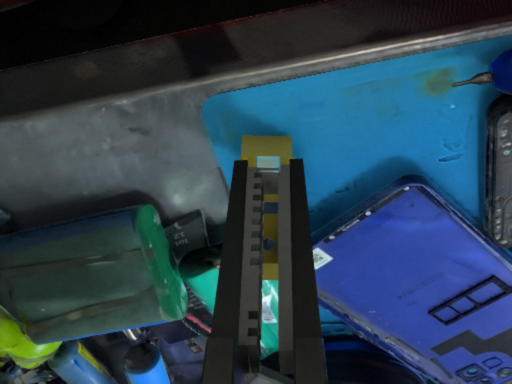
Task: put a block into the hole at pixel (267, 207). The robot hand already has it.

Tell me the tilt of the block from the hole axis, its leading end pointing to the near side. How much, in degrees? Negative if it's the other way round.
0
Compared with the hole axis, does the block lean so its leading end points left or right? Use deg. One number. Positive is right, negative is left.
1
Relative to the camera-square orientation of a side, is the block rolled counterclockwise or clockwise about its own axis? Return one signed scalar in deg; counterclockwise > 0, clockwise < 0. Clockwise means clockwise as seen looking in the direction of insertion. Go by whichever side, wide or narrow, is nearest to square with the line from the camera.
1
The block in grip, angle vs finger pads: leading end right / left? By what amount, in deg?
4° left
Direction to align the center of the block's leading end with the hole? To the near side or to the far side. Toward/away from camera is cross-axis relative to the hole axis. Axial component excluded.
far side
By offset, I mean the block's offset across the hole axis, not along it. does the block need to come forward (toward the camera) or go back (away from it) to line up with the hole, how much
back, 8.4 mm
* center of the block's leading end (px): (270, 189)
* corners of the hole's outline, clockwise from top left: (256, 201), (279, 202), (279, 213), (256, 213)
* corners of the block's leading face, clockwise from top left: (258, 184), (281, 184), (281, 195), (258, 195)
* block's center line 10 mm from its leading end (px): (270, 167)
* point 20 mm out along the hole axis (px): (269, 169)
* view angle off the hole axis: 33°
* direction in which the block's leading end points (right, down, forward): [0.00, 0.57, 0.82]
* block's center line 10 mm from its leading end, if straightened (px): (271, 167)
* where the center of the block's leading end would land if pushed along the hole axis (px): (267, 230)
